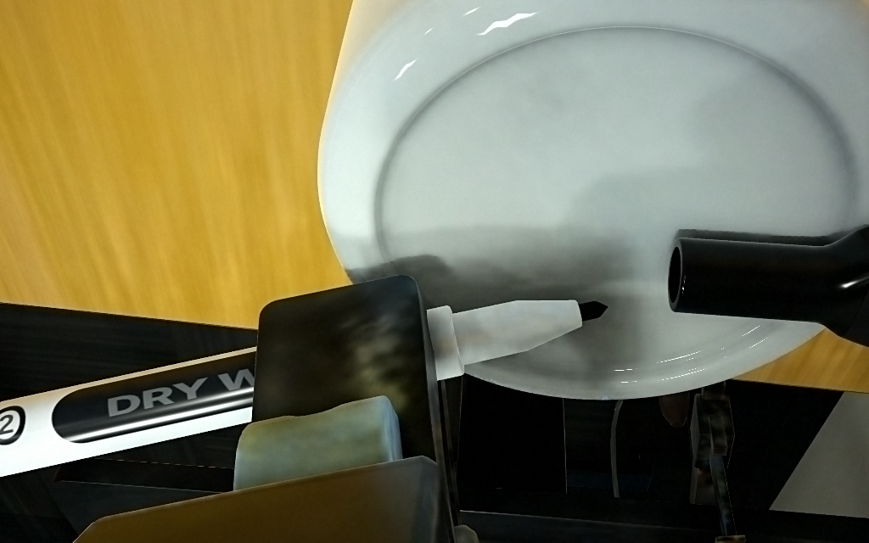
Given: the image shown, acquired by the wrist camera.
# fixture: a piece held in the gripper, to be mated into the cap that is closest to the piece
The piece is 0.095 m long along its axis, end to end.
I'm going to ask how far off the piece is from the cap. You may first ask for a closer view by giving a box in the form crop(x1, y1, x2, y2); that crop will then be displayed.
crop(400, 100, 760, 460)
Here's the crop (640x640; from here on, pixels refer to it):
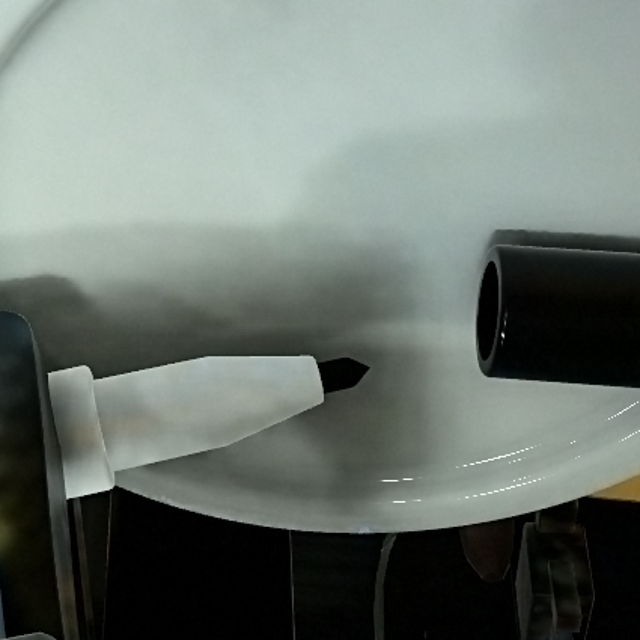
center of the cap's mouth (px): x=488, y=310
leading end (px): x=370, y=367
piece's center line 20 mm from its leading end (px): x=115, y=423
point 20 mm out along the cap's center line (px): x=217, y=292
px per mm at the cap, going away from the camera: 2.7
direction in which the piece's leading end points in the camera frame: [0.97, -0.22, -0.06]
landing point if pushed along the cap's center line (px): x=476, y=375
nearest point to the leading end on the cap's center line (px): x=379, y=303

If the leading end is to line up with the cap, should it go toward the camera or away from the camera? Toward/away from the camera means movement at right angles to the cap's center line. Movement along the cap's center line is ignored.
toward

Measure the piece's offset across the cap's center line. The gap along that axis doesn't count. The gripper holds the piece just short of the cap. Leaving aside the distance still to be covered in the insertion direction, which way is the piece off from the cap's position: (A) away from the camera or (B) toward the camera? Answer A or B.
A

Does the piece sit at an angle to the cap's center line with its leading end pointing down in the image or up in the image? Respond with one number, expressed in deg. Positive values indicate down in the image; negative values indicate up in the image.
-16

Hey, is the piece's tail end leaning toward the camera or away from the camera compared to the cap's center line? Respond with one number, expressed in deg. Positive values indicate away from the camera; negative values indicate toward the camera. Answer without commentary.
-1
